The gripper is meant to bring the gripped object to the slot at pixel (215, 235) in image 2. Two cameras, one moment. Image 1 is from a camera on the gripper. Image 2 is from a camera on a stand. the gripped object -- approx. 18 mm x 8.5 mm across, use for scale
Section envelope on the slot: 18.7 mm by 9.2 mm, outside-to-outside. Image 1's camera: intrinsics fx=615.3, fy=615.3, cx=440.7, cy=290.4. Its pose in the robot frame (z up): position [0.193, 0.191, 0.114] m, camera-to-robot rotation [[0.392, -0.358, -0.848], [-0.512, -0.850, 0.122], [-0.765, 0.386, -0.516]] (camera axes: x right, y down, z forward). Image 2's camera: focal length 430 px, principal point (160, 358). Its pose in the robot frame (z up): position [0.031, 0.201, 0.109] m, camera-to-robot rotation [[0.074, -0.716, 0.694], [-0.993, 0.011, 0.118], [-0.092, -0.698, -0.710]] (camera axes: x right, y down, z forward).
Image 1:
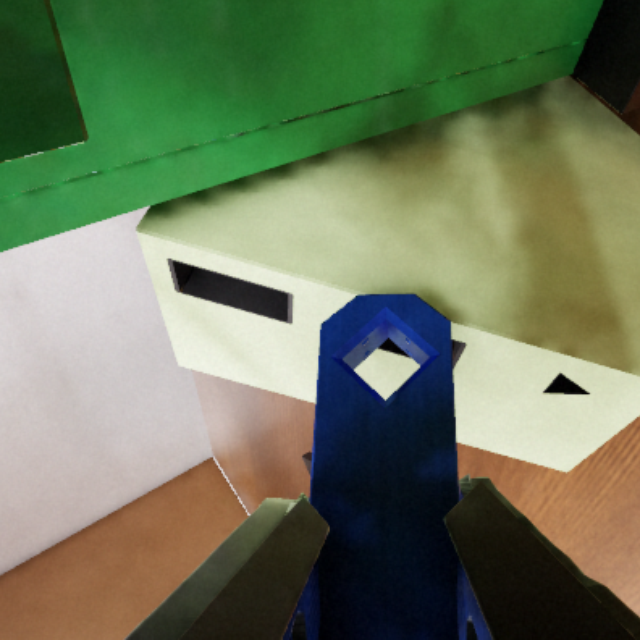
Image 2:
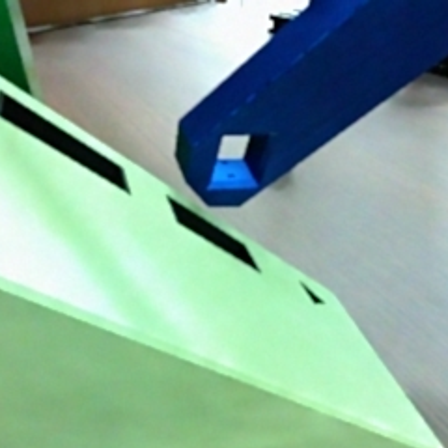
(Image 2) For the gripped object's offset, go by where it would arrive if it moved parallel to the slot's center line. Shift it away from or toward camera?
Toward

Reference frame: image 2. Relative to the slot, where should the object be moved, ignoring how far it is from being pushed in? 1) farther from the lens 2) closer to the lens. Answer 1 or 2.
2

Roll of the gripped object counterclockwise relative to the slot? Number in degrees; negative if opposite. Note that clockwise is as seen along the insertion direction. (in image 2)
10

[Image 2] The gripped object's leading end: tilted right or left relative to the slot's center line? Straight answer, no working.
left

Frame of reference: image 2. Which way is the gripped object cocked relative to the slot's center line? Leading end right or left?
left

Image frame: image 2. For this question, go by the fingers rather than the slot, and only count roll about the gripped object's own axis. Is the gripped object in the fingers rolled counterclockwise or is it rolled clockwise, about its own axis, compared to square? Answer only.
counterclockwise
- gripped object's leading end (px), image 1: (387, 306)
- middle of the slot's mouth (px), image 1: (401, 340)
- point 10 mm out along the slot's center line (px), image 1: (386, 394)
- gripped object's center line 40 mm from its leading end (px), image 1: (385, 612)
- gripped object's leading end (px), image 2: (191, 182)
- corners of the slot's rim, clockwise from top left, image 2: (168, 196), (243, 243), (259, 271), (179, 224)
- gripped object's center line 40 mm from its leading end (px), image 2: (405, 10)
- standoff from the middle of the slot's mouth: 2 mm
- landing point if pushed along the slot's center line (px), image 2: (184, 191)
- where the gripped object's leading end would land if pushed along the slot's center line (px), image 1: (391, 294)

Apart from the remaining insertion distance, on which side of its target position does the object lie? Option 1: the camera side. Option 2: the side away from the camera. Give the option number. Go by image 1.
1

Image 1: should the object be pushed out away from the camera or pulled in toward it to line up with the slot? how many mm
pushed out away from the camera, 12 mm
